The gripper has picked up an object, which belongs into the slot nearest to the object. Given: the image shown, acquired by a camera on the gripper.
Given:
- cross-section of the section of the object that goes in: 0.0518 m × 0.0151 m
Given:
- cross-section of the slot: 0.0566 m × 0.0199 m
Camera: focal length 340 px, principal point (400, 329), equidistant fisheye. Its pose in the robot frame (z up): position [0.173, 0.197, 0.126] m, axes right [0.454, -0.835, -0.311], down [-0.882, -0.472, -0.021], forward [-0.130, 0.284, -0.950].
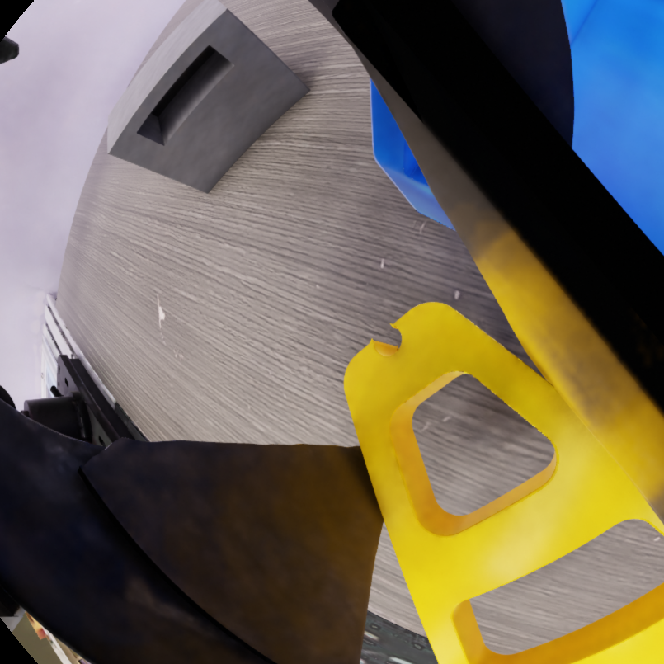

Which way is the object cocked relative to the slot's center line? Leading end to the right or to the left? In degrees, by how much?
Right, 2°

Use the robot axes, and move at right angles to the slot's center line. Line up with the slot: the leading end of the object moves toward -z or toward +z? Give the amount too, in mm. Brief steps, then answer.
Move to the right ≈ -24.3 mm, along [0.82, -0.41, -0.40]
Move further from the camera ≈ -3.6 mm, along [-0.36, 0.18, -0.92]
z: -24.3 × -0.4 + -3.6 × -0.92 = 13.0 mm
So: +z, 13.0 mm

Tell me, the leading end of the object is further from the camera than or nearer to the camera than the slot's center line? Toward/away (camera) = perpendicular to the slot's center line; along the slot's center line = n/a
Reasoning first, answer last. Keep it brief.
Leading end at (393, 334), slot at (183, 97)
Gap along the axis ≈ 156.1 mm
Pushed straight in, it lands at (228, 79)
Its miss has a component of 5.7 px further from the camera
Scale that way ≈ 1.57 px/mm
Offset = 5.7 / 1.57 = 3.6 mm
So: Further

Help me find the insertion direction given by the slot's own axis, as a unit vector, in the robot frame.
[0.45, 0.89, 0.00]

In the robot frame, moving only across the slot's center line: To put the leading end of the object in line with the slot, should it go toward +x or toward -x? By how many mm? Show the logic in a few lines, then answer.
Move to the right ≈ -24.3 mm, along [0.82, -0.41, -0.40]
Move further from the camera ≈ -3.6 mm, along [-0.36, 0.18, -0.92]
x: -24.3 × 0.82 + -3.6 × -0.36 = -18.6 mm
So: -x, 18.6 mm

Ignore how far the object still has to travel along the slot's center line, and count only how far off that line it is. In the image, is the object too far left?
No

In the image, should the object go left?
Yes

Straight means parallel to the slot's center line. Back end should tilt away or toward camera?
away

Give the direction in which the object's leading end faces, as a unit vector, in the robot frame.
[0.40, 0.90, -0.17]

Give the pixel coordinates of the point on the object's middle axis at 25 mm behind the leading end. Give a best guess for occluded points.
(444, 412)

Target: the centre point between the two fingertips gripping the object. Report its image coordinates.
(429, 393)

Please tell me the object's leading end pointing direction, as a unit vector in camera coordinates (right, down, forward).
[-0.51, -0.78, 0.37]

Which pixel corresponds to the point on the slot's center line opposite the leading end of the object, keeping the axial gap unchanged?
(314, 380)

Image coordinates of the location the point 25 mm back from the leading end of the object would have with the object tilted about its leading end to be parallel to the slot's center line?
(444, 412)
